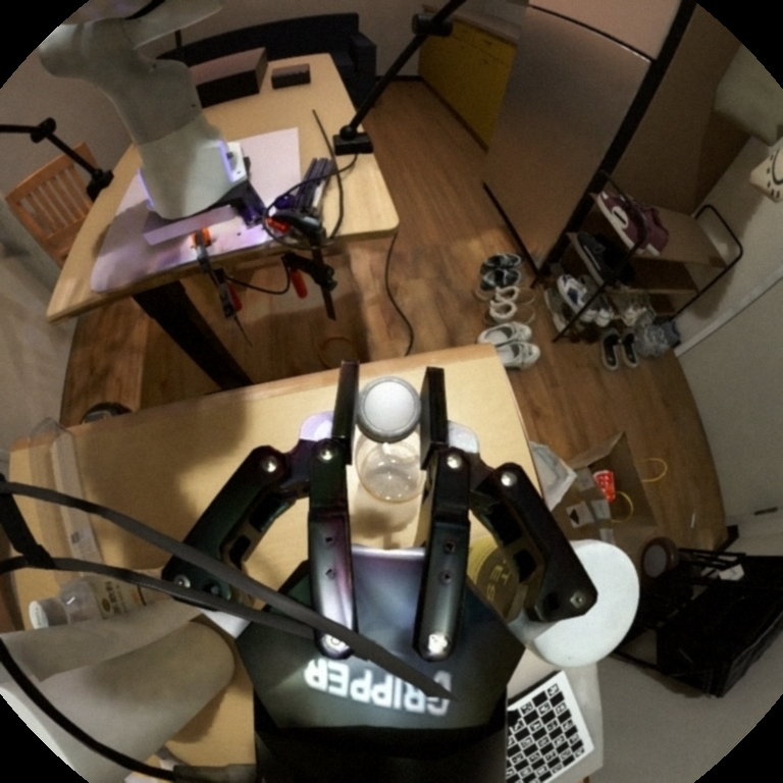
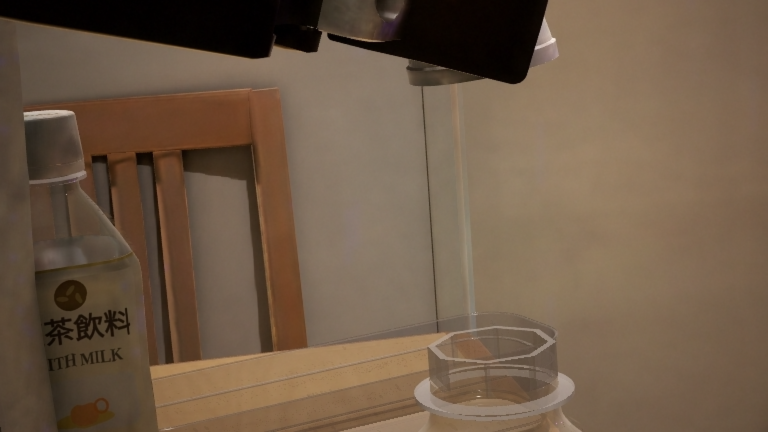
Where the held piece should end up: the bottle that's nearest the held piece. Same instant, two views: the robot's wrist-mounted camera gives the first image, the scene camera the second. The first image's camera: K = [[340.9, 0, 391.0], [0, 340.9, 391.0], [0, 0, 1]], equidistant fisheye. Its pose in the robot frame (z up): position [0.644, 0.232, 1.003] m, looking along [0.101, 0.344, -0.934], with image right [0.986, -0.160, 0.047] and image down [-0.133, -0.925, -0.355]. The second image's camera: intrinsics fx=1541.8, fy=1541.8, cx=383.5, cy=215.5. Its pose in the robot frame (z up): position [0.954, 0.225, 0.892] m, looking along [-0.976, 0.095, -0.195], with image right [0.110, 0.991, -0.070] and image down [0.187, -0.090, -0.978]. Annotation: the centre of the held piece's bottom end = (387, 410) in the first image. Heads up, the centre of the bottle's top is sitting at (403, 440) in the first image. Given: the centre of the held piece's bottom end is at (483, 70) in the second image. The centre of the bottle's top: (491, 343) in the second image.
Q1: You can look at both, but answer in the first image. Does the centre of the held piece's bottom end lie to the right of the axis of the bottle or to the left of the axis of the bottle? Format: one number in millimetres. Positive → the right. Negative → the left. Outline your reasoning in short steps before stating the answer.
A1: Bottom at (387, 410), bottle at (403, 440)
Gap along the axis ≈ 52.1 mm
Pushed straight on, it lands at (384, 437)
Its miss has a component of 19.5 px to the left
Scale that way ≈ 1.7 px/mm
Offset = 19.5 / 1.7 = 11.5 mm
Answer: -11.5
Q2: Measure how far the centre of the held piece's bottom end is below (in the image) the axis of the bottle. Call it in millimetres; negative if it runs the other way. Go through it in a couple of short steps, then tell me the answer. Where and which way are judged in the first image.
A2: Bottom at (387, 410), bottle at (403, 440)
Gap along the axis ≈ 52.1 mm
Pushed straight on, it lands at (384, 437)
Its miss has a component of 2.7 px toward the top of the picture
Scale that way ≈ 1.66 px/mm
Offset = 2.7 / 1.66 = 1.6 mm
Answer: -1.6
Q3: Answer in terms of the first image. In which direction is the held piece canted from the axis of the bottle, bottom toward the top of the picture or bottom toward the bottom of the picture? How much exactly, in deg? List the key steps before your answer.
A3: Bottom at (387, 410)
10 mm back along its center line: (389, 406)
If it were straight, that would be at (388, 403)
The difference has a component of 3.4 px toward the bottom of the picture
At about 2.3 px/mm, that's 3.4 / 2.3 = 1.5 mm
Its back end leans asin(1.5 / 10) = 9° that way, so its bottom points toward the top of the picture
Answer: 9° up
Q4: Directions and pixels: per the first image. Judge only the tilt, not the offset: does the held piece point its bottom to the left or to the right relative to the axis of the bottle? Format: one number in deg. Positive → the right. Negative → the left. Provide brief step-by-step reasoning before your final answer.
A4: Bottom at (387, 410)
10 mm back along its center line: (389, 406)
If it were straight, that would be at (388, 403)
The difference has a component of 0.5 px to the right
At about 2.43 px/mm, that's 0.5 / 2.43 = 0.2 mm
Its back end leans asin(0.2 / 10) = 1° that way, so its bottom points to the left
Answer: -1
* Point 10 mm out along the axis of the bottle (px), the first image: (405, 436)
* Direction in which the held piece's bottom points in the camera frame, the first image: [-0.07, 0.21, 0.97]
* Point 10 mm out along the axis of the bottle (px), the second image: (488, 293)
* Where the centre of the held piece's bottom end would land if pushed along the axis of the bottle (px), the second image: (498, 326)
